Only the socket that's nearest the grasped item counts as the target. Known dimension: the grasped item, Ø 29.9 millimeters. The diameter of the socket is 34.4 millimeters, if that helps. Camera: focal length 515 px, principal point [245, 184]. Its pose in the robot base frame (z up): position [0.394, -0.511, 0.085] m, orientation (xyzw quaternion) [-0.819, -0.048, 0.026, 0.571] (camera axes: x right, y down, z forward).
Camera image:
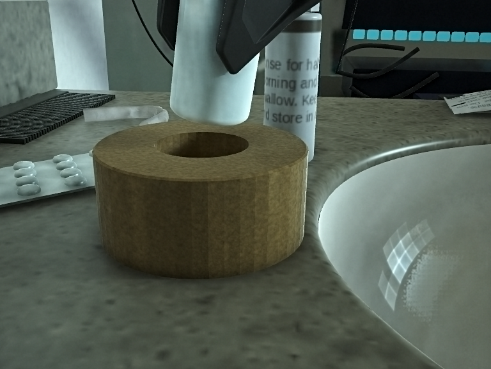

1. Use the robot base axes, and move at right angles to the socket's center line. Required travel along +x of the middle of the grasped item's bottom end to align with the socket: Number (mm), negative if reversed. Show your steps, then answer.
Move right ≈ -2.8 mm, along [0.98, 0.18, 0.00]
Move farther from the camera ≈ -8.5 mm, along [-0.18, 0.98, 0.00]
x: -2.8 × 0.98 + -8.5 × -0.18 = -1.2 mm
So: -1.2
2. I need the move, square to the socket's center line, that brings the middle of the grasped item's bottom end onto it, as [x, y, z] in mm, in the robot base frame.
[-1.1, -8.9, 0.0]
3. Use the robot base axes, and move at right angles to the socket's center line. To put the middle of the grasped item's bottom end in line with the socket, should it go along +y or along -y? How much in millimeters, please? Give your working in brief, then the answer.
Move right ≈ -2.8 mm, along [0.98, 0.18, 0.00]
Move farther from the camera ≈ -8.5 mm, along [-0.18, 0.98, 0.00]
y: -2.8 × 0.18 + -8.5 × 0.98 = -8.8 mm
So: 8.8 mm -y
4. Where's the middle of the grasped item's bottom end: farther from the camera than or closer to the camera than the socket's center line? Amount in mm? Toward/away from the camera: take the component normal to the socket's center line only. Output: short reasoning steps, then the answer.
Bottom at [209, 113], socket at [202, 143]
Gap along the axis ≈ 9.3 mm
Pushed straight in, it lands at [209, 137]
Its miss has a component of 6.1 px farther from the camera
Scale that way ≈ 0.71 px/mm
Offset = 6.1 / 0.71 = 8.6 mm
So: 8.6 mm farther
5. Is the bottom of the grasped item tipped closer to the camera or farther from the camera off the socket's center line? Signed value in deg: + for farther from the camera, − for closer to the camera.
+6
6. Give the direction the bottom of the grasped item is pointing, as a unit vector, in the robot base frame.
[-0.16, 0.07, -0.99]
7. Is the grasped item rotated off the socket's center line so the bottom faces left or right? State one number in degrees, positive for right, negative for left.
-8
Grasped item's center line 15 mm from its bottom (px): [214, 74]
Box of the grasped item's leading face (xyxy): [170, 101, 247, 127]
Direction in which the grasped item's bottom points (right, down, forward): [-0.16, 0.89, 0.42]
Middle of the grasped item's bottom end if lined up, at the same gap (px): [201, 118]
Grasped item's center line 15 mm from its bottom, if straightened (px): [208, 73]
